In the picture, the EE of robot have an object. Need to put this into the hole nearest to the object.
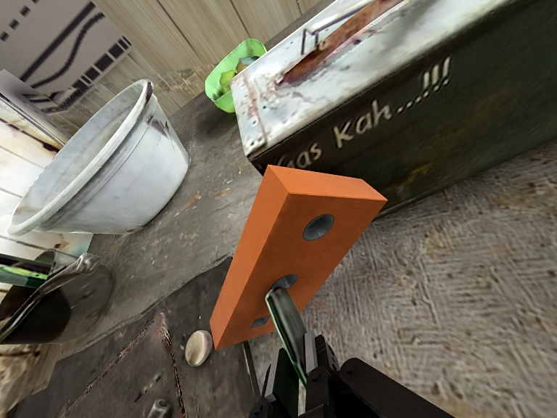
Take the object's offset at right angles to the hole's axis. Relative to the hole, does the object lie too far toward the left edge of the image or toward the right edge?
It lies too far toward the left edge.

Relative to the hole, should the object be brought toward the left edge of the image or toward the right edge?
It should be brought toward the right edge.

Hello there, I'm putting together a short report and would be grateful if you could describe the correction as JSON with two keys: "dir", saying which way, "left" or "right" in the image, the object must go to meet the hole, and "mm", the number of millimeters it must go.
{"dir": "right", "mm": 10}

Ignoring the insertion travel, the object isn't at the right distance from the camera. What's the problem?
It's too close to the camera.

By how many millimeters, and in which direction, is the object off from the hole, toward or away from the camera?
5 mm toward the camera

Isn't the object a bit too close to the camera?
Yes

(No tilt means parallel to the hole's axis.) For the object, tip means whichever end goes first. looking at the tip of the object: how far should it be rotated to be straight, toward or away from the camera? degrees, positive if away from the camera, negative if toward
+12°

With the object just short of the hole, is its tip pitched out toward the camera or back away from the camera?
Out toward the camera

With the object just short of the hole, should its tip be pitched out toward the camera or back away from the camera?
Back away from the camera
